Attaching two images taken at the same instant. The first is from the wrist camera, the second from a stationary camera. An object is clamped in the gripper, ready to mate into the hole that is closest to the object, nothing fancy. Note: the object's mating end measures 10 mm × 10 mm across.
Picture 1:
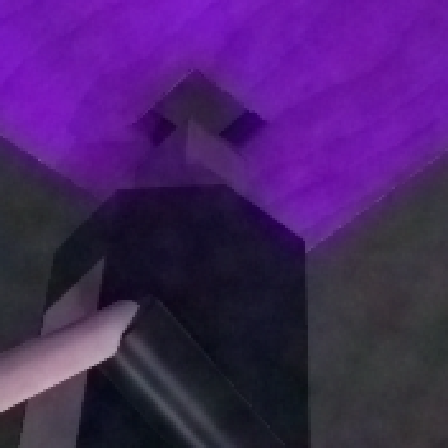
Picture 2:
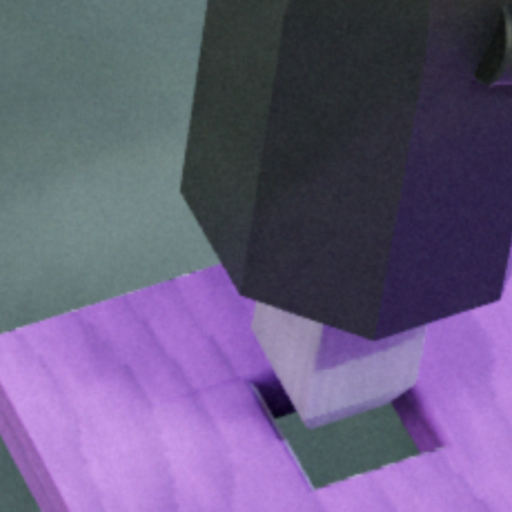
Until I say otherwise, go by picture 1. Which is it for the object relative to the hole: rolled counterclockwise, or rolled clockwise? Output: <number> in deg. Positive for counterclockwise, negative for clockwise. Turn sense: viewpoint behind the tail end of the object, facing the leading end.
+2
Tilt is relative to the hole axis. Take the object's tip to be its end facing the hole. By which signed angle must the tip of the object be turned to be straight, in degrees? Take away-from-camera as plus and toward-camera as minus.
-4°
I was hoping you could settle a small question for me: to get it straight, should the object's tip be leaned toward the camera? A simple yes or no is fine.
Yes
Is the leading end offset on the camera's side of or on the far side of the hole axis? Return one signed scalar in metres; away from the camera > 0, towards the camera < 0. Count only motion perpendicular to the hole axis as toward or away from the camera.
+0.0021
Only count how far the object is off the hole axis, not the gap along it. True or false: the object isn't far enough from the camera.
False
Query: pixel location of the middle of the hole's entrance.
[198, 125]
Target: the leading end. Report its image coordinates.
[194, 148]
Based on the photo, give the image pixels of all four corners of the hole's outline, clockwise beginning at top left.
[130, 127], [193, 70], [266, 124], [202, 177]
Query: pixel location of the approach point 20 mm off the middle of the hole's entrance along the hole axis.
[188, 242]
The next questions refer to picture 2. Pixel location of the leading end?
[328, 384]
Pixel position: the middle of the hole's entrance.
[350, 410]
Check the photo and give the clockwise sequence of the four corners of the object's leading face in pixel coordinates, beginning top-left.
[260, 361], [352, 331], [397, 408], [305, 438]
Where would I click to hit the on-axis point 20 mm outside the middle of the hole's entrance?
[361, 247]
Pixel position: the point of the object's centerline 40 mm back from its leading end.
[384, 65]
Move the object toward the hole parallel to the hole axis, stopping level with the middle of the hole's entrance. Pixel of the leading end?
[327, 398]
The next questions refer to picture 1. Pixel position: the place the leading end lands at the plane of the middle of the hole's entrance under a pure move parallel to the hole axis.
[195, 139]
